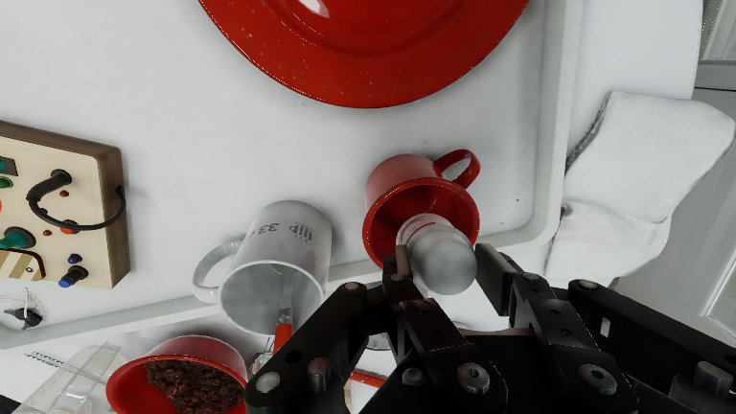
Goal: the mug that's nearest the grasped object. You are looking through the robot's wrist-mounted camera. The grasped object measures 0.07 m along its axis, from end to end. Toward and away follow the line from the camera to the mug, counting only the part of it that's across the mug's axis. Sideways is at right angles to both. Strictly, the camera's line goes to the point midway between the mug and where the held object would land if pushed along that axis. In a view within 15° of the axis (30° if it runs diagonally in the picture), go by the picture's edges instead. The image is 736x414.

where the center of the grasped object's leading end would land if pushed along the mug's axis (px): (422, 233)
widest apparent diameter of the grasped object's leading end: 63 px
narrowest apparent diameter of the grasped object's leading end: 61 px
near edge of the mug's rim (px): (402, 189)

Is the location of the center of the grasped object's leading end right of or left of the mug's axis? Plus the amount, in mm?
right, 1 mm
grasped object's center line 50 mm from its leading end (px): (441, 259)
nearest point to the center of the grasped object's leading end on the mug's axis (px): (426, 244)
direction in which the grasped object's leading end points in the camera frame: [0.05, -0.04, 1.00]
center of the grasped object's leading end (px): (427, 244)
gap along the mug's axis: 14 mm
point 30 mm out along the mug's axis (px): (432, 257)

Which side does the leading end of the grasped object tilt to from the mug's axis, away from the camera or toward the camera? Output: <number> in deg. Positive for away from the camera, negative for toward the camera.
24.9

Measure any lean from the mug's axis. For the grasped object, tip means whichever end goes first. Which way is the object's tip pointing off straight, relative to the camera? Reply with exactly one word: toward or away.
away
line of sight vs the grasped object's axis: 13.0 deg
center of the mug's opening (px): (421, 234)
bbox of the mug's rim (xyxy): [368, 184, 473, 276]
